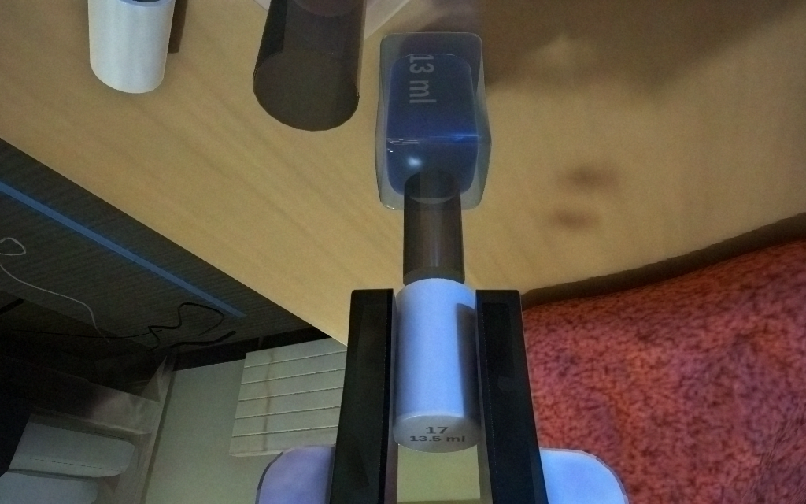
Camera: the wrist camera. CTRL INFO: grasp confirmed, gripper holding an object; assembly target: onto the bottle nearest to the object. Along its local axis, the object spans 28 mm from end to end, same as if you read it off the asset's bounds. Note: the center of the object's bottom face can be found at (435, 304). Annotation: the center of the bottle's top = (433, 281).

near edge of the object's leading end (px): (435, 277)
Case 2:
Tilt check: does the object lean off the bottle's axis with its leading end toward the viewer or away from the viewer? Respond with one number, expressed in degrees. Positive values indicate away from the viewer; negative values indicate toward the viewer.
13
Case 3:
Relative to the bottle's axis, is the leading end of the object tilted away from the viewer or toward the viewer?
away
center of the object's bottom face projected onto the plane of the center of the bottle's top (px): (434, 280)
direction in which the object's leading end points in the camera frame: [0.03, -0.73, 0.69]
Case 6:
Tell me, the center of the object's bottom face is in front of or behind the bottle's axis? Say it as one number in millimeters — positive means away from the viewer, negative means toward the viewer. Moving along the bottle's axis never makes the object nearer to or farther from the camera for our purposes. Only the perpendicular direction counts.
-0.3
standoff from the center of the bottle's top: 5.6 mm
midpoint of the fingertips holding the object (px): (434, 316)
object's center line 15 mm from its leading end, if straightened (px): (437, 376)
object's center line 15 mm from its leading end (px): (436, 369)
